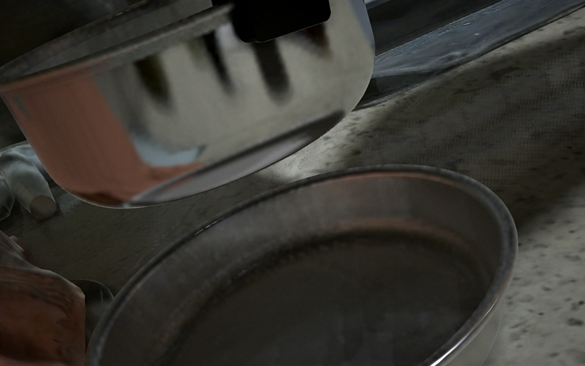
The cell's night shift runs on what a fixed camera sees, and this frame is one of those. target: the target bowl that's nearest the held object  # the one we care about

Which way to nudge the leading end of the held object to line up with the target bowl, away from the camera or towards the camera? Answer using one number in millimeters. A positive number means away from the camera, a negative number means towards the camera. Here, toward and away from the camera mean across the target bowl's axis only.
-22

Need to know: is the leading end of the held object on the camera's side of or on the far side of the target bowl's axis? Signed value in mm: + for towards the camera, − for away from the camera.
-22

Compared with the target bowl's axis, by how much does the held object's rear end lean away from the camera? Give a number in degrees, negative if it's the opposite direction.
1

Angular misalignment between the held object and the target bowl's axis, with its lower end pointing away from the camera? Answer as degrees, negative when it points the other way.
-1

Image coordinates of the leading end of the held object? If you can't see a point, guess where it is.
[226, 134]

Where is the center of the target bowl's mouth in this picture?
[289, 270]

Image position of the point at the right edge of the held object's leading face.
[360, 78]

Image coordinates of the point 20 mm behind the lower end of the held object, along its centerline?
[201, 74]

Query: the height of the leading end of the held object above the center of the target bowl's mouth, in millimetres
41

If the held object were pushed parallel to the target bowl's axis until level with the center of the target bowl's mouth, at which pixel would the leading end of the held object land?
[272, 243]
